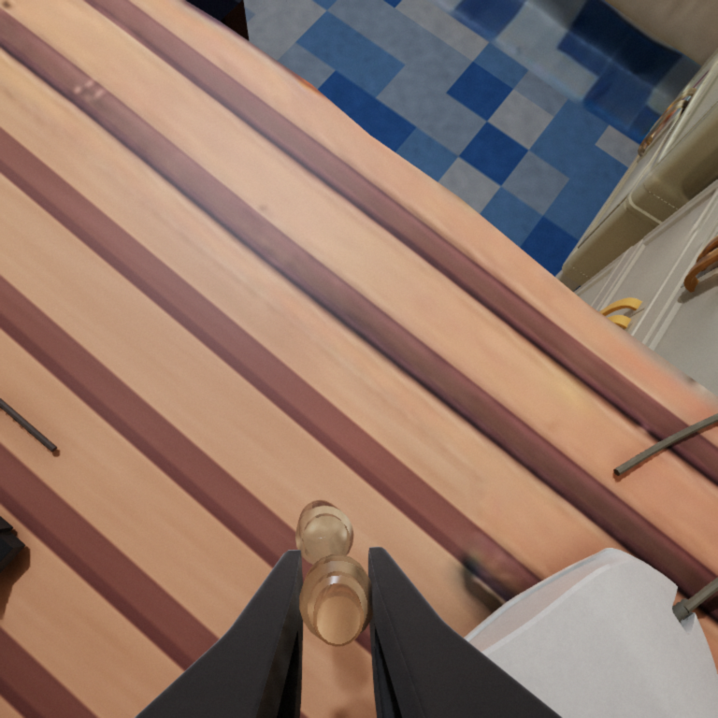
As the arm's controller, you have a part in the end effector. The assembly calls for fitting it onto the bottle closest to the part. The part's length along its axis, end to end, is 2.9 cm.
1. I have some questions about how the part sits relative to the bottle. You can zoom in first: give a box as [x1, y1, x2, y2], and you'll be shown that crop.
[230, 470, 460, 700]
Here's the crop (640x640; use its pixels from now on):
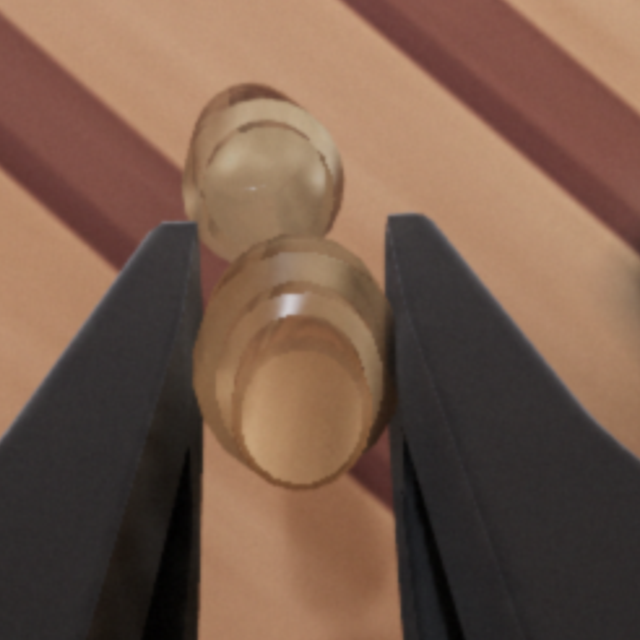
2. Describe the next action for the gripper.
Swing the part's tail end 2 degrees to the right, pivoting on its leading end. Shift the part 2 mm to the left and 9 mm toward the top of the picture. Then push it straight on.
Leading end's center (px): (296, 332)
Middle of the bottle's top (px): (268, 195)
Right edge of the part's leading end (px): (390, 331)
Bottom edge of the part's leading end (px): (295, 436)
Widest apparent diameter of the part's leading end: 201 px
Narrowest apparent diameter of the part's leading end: 185 px
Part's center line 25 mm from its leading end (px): (300, 401)
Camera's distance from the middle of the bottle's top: 12.4 cm
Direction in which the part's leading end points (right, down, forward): [-0.05, 0.26, 0.96]
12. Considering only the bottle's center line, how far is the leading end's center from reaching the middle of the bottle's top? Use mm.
Hard to tell from nearly end-on: about 0 to 13 mm. A look from the side would help.
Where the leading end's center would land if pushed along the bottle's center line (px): (293, 320)
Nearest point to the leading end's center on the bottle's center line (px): (269, 202)
